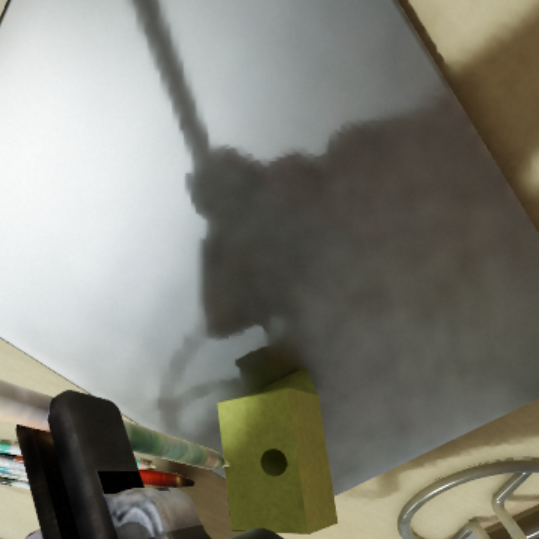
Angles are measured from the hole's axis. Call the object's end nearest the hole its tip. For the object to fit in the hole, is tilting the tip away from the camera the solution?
No
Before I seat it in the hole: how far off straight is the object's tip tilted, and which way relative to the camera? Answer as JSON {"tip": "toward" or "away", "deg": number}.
{"tip": "away", "deg": 7}
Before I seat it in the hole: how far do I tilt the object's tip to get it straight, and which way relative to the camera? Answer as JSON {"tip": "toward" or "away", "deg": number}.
{"tip": "toward", "deg": 7}
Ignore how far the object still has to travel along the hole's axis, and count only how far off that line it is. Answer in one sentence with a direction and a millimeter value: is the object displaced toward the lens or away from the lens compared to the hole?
It is displaced 5.2 mm away from the lens.
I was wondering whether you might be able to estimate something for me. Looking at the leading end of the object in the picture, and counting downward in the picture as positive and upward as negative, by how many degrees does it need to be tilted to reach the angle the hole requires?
-8°
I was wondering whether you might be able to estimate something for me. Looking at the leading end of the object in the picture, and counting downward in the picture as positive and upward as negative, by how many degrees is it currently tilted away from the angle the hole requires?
+8°
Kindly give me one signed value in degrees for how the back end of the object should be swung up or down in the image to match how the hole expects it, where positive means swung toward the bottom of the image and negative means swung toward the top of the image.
+8°
